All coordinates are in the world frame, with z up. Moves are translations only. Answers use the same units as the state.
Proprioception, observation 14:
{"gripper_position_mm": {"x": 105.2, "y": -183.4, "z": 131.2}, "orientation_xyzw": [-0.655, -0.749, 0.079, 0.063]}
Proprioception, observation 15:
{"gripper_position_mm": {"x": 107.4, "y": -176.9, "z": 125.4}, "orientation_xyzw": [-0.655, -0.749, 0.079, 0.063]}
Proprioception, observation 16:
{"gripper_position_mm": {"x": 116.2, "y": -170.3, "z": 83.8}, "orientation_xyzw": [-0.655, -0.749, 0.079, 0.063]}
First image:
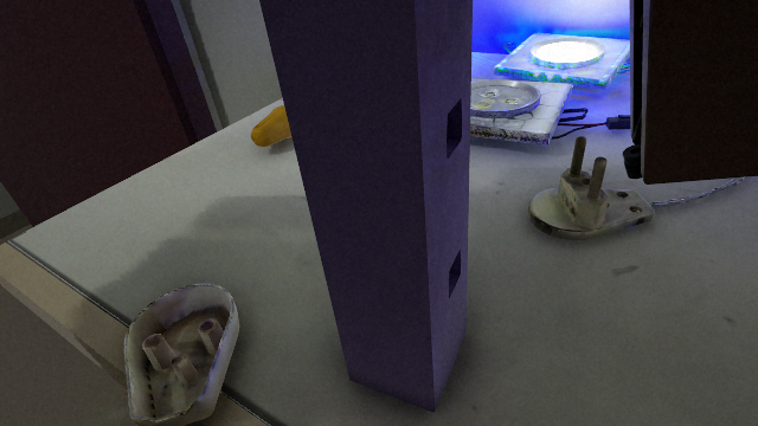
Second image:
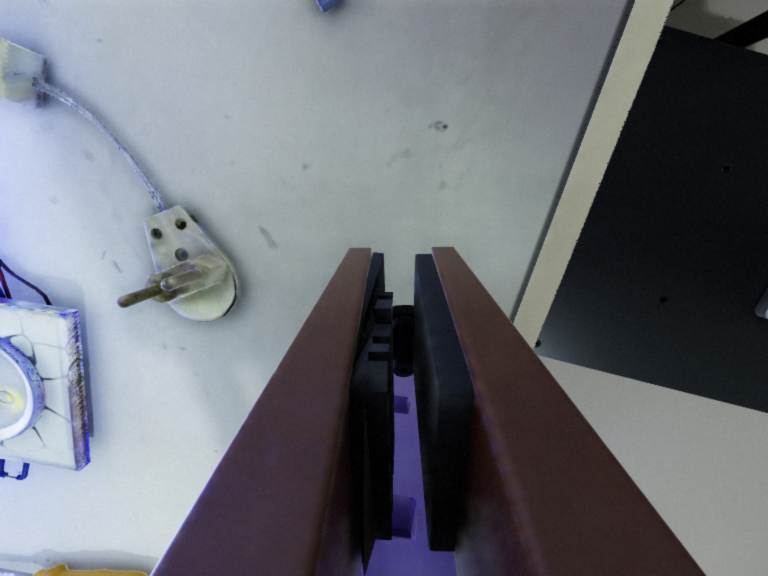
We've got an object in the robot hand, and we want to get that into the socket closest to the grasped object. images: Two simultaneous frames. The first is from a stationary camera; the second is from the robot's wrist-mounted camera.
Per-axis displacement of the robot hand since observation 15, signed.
{"x": 8.8, "y": 6.6, "z": -41.6}

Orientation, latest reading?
[-0.655, -0.749, 0.079, 0.063]

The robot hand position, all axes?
{"x": 116.2, "y": -170.3, "z": 83.8}
